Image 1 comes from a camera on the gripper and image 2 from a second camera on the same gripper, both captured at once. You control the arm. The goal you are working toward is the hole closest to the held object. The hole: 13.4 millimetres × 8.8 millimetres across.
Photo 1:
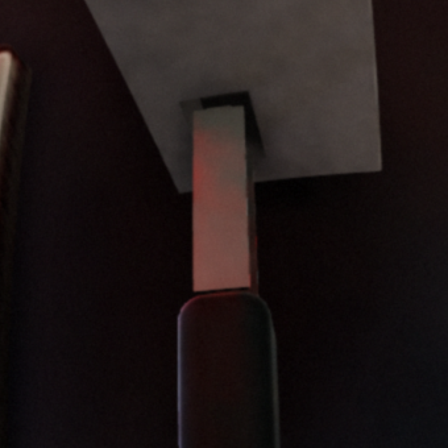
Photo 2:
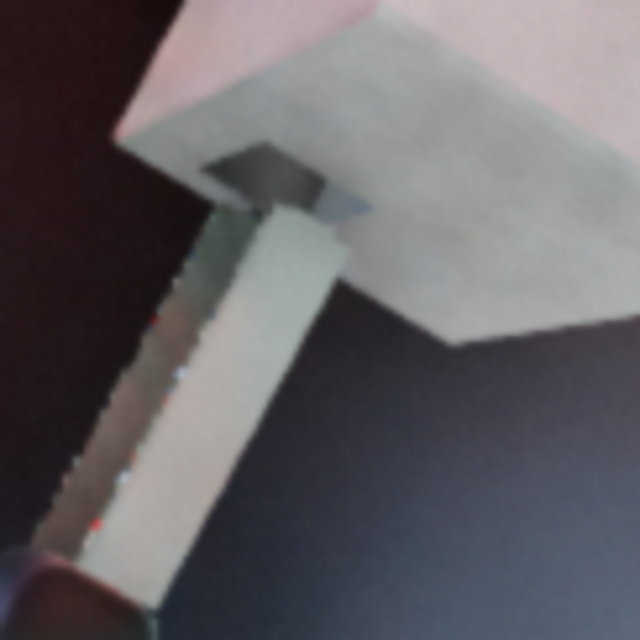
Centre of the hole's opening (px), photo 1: (224, 130)
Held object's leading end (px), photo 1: (224, 130)
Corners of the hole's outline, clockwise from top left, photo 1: (178, 101), (248, 90), (266, 157), (204, 166)
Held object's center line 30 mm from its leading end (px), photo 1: (229, 336)
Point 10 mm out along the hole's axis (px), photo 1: (224, 183)
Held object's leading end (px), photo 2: (287, 217)
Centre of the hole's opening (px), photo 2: (284, 188)
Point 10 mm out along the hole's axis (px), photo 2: (219, 318)
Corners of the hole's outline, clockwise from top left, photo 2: (197, 168), (265, 140), (378, 209), (302, 232)
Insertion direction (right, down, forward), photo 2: [0.45, -0.85, 0.29]
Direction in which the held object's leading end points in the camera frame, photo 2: [0.48, -0.86, 0.18]
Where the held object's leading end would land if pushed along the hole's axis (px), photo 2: (302, 188)
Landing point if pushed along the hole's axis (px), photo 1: (224, 119)
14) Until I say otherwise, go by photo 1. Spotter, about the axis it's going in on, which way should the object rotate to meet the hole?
Counterclockwise
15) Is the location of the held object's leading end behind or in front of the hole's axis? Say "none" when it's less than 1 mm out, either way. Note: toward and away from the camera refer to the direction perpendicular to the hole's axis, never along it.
In front
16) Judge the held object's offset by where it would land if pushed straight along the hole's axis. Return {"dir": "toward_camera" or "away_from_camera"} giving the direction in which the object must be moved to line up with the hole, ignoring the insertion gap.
{"dir": "away_from_camera"}
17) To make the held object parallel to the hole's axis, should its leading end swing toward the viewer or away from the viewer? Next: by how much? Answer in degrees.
Away, 6°
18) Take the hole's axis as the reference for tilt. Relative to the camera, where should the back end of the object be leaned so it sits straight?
Toward the camera
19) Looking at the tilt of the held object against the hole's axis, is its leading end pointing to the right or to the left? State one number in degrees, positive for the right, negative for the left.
-1
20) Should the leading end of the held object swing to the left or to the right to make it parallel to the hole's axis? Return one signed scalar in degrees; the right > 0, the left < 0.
1
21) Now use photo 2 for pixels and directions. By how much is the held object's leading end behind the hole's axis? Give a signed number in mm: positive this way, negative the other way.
-1.9
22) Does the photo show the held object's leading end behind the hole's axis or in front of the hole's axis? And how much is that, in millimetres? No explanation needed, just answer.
In front, 1.9 mm
